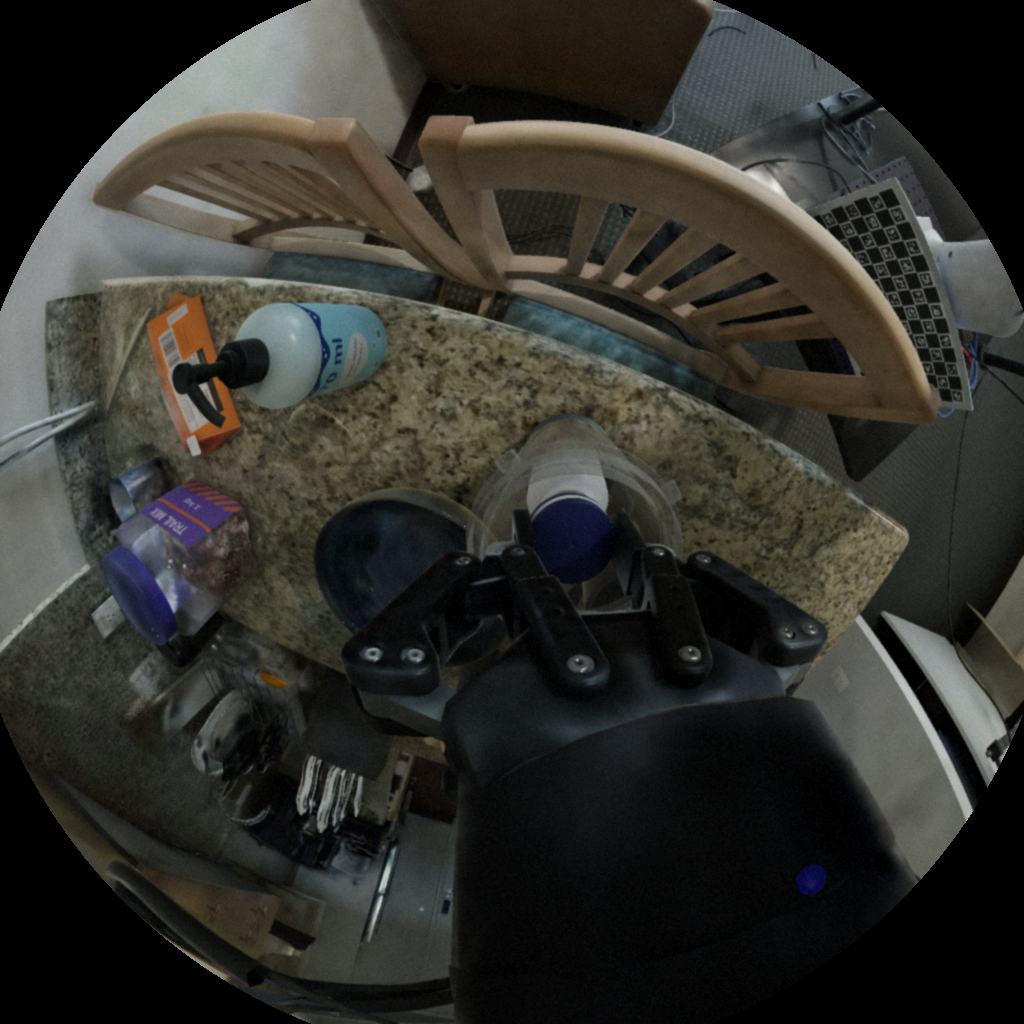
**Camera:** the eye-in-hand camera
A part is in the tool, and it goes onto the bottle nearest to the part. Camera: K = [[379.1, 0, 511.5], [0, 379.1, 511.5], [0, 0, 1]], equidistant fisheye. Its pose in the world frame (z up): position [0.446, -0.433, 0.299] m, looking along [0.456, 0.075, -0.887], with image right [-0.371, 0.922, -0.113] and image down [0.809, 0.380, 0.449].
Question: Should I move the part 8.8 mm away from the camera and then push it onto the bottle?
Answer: Not yet. Swing the part's rear end 8° left and 9° away from the camera, pivoting on its leading end. Then make that move, and push it straight on.

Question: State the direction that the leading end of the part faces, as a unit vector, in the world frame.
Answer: [0.21, -0.05, -0.98]

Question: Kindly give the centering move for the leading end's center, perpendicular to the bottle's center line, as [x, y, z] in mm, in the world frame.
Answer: [7.5, 4.6, 0.0]

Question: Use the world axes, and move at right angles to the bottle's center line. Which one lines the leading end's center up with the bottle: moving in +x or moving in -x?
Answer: +x

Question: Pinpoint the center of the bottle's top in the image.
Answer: (568, 515)

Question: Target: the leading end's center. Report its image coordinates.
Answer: (568, 534)

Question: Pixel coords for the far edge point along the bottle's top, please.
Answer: (569, 539)

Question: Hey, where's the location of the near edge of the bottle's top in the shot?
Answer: (567, 489)

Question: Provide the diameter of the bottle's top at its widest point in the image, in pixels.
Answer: 56 px

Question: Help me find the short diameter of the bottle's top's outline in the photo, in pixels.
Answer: 50 px

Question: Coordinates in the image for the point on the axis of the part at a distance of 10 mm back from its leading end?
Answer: (571, 541)

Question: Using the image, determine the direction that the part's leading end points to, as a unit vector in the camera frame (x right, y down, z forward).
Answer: [-0.01, -0.29, 0.96]

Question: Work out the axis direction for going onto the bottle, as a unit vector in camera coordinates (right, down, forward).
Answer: [0.11, -0.45, 0.89]

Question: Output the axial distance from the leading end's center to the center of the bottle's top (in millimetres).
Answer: 36.1 mm

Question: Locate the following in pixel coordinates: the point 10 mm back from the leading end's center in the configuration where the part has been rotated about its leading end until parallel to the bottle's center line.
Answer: (568, 545)

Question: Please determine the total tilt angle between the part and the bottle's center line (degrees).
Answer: 12°
